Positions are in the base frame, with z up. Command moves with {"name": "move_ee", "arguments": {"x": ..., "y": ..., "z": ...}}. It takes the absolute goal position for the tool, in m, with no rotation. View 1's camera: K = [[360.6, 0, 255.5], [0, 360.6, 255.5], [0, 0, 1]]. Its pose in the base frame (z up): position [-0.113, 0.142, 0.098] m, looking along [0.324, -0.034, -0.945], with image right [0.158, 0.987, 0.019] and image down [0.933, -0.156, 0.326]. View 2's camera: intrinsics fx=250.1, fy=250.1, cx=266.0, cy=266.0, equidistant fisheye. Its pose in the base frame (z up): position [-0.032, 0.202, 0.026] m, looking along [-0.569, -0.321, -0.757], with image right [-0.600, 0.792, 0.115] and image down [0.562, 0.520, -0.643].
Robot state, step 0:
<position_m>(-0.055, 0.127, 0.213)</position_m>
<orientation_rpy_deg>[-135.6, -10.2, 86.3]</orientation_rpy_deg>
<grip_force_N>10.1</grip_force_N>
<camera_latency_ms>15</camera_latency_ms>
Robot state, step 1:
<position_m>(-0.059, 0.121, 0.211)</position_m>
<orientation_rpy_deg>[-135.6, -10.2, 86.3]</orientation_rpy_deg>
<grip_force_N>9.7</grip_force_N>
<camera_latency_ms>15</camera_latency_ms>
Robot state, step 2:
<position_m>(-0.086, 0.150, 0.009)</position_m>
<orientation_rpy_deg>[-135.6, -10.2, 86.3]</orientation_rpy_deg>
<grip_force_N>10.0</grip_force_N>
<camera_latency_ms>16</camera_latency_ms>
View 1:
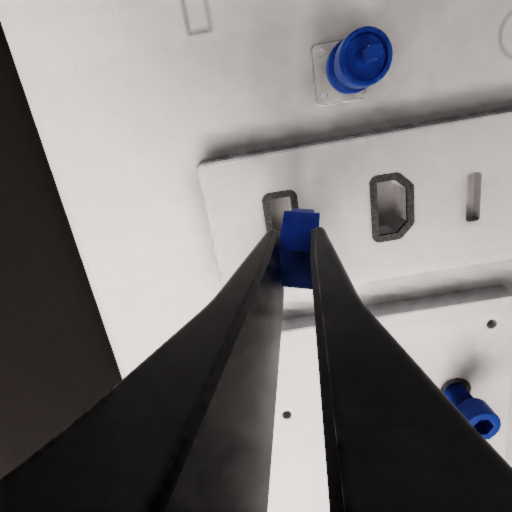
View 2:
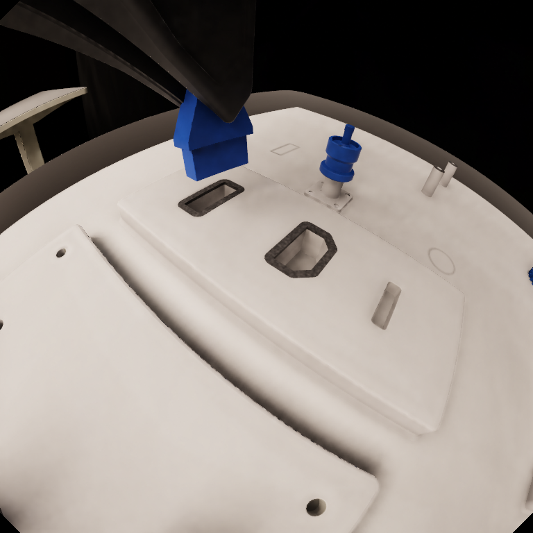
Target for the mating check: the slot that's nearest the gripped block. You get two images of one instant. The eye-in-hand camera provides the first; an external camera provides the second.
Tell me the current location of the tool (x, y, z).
(-0.086, 0.150, 0.009)

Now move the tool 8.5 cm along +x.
{"name": "move_ee", "arguments": {"x": -0.001, "y": 0.150, "z": 0.009}}

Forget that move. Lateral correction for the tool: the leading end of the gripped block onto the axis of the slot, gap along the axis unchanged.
{"name": "move_ee", "arguments": {"x": -0.087, "y": 0.146, "z": 0.009}}

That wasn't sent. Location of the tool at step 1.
(-0.059, 0.121, 0.211)
